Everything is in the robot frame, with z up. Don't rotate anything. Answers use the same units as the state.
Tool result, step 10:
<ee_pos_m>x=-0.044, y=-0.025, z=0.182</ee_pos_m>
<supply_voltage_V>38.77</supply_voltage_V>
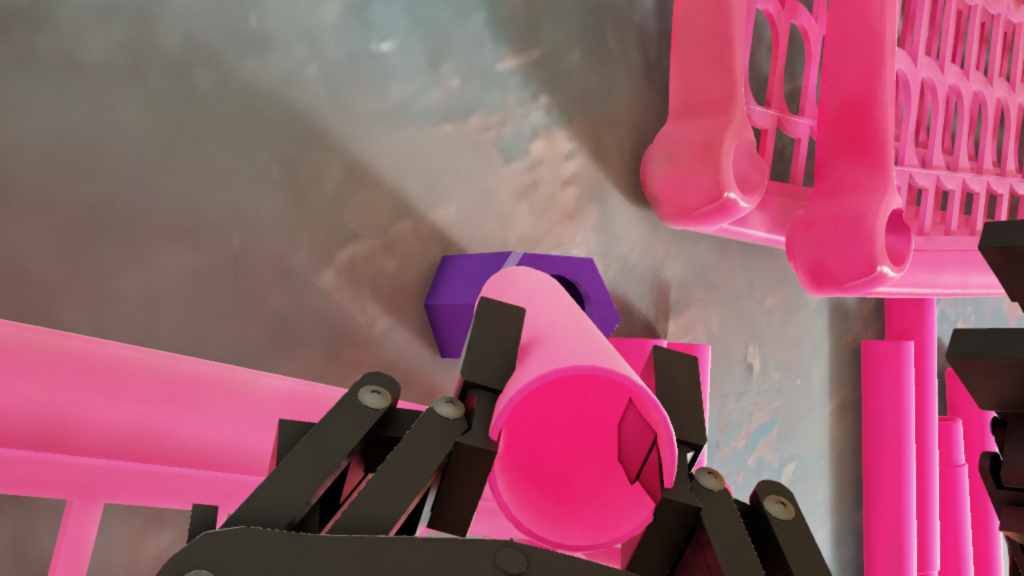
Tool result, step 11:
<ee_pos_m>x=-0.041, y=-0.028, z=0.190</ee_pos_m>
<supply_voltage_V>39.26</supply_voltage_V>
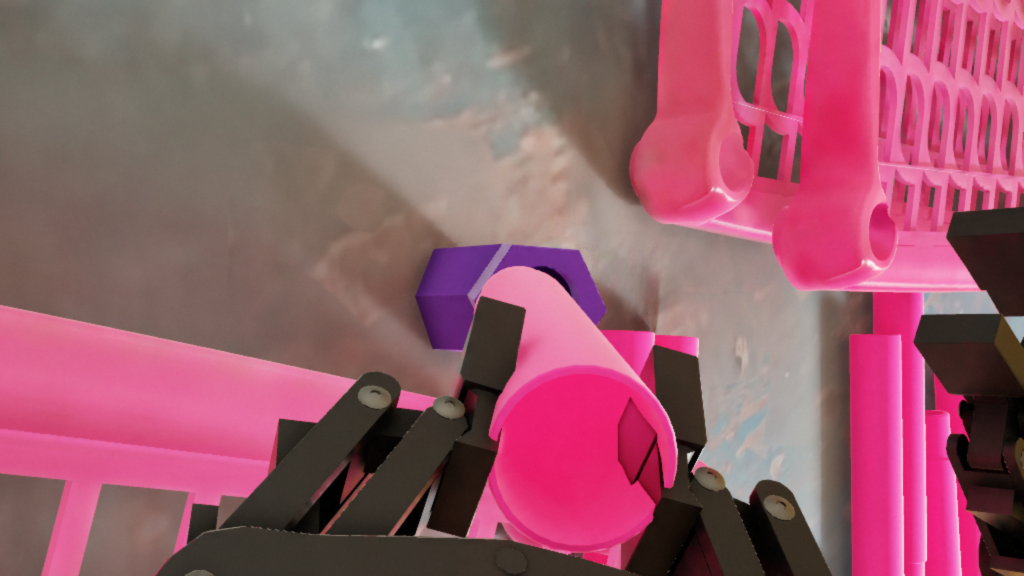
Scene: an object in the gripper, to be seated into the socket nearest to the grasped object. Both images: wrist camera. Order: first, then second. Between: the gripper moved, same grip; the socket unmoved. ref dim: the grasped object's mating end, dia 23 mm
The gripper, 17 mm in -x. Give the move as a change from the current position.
x=-0.017, y=0.000, z=0.000
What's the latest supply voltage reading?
39.26 V
